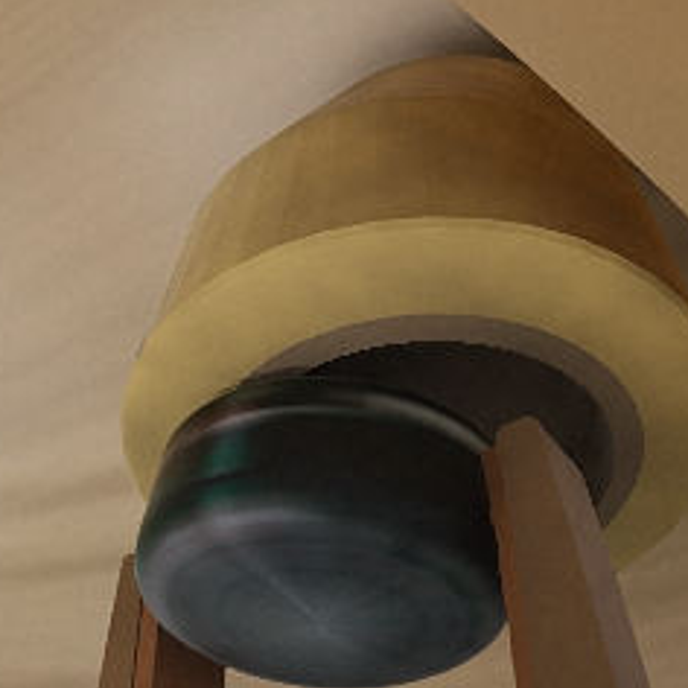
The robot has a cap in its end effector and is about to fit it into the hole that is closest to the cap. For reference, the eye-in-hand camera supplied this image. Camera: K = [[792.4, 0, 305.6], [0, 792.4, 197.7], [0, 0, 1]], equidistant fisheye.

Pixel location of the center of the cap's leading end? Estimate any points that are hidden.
x=335, y=501

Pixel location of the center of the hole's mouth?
x=426, y=483

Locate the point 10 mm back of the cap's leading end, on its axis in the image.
x=327, y=572

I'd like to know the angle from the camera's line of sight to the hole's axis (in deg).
51

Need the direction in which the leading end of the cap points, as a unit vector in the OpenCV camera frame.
[0.11, -0.50, 0.86]

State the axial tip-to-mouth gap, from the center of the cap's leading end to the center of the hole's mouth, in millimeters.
1.7

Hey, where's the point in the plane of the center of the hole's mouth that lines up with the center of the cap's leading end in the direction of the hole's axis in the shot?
x=336, y=490

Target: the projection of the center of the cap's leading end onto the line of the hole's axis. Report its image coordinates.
x=426, y=494

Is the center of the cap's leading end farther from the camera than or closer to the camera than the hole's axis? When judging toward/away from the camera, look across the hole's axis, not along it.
Farther

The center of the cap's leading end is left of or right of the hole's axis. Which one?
Left

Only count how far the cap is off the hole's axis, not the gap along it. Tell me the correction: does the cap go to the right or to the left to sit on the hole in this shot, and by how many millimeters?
To the right, 10.4 millimeters

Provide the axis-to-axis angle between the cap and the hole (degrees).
1
